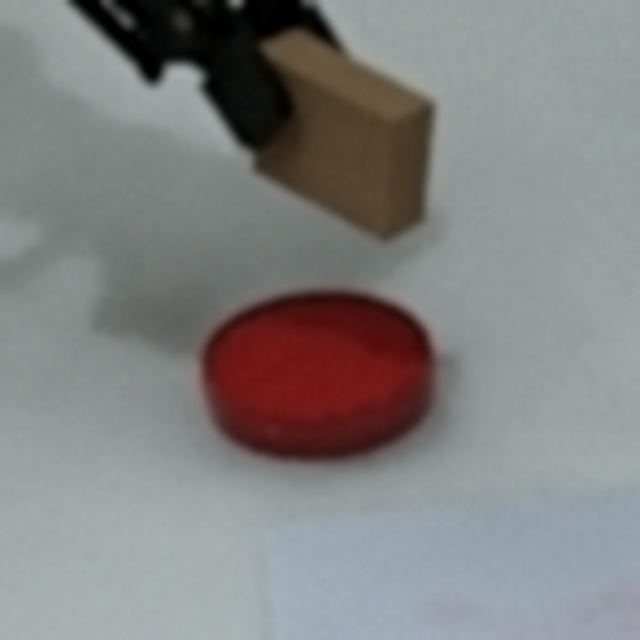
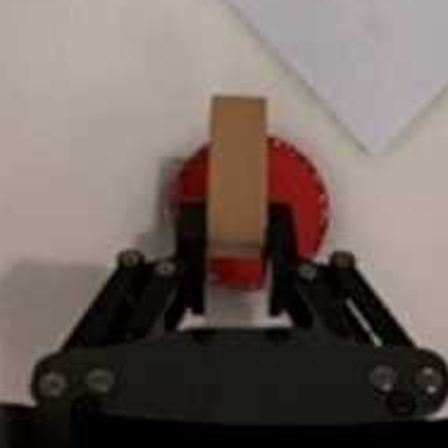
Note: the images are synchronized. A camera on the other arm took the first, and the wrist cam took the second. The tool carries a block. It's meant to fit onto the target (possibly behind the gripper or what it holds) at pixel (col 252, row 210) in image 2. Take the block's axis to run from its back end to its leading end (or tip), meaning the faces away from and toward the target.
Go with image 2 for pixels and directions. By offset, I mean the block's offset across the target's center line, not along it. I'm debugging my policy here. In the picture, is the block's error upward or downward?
Upward
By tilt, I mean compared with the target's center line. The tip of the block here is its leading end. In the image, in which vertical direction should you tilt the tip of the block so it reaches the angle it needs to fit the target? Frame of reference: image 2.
Up
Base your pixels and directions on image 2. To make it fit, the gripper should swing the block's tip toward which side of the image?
Left
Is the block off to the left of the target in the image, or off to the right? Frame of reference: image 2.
It's off to the left.
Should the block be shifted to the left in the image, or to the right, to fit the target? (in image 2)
It should be shifted to the right.
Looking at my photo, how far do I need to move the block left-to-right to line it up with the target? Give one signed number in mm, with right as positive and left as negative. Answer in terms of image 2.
+12.4 mm
